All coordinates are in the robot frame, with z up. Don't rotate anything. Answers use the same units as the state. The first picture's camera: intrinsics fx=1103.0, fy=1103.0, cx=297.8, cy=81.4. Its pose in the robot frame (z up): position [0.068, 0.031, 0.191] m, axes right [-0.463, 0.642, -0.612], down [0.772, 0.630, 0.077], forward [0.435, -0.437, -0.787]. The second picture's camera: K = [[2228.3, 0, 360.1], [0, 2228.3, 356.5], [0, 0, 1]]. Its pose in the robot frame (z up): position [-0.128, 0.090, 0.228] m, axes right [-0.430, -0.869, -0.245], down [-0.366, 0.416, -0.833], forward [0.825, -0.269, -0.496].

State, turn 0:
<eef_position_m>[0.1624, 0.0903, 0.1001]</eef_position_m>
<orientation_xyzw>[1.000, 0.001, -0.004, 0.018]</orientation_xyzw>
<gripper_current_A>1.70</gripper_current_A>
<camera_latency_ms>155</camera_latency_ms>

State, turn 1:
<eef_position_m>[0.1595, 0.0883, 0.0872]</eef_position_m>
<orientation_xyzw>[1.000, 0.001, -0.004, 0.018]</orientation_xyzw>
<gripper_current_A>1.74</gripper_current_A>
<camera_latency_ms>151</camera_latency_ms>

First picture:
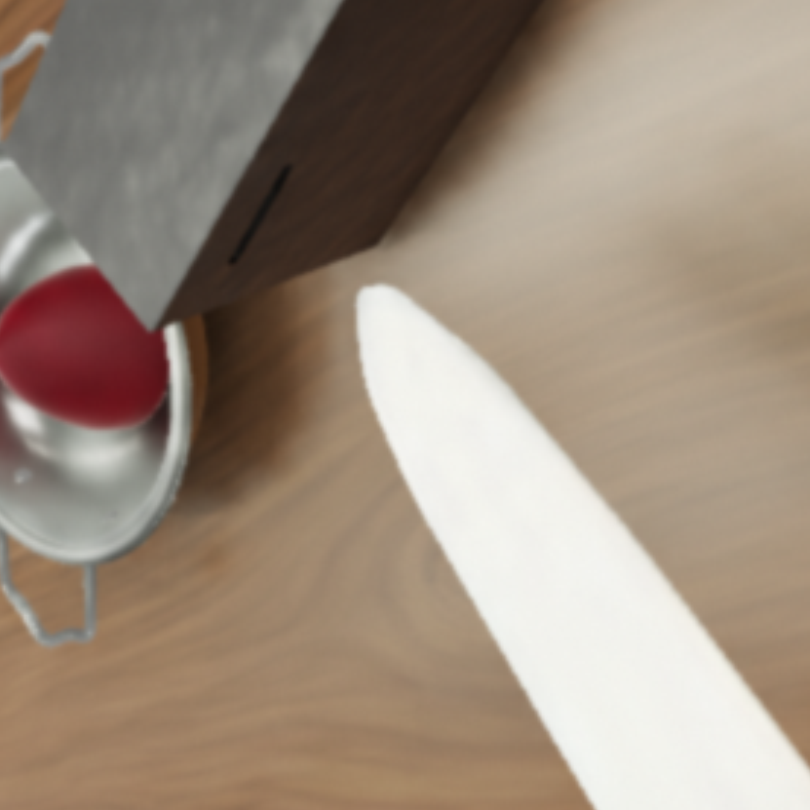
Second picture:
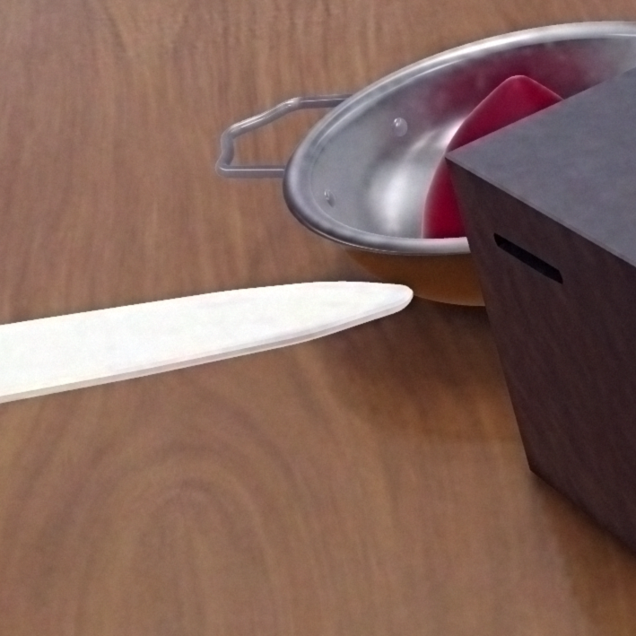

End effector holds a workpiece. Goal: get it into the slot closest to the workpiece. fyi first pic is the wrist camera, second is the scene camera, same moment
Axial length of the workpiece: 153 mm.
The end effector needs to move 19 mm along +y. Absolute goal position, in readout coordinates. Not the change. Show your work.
Now at [0.1595, 0.0883, 0.0872]
Move by [0.0000, 0.0190, 0.0000]
x: 0.1595 + 0.0000 = 0.1595
y: 0.0883 + 0.0190 = 0.1073
z: 0.0872 + 0.0000 = 0.0872
=> [0.1595, 0.1073, 0.0872]
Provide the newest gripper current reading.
1.74 A
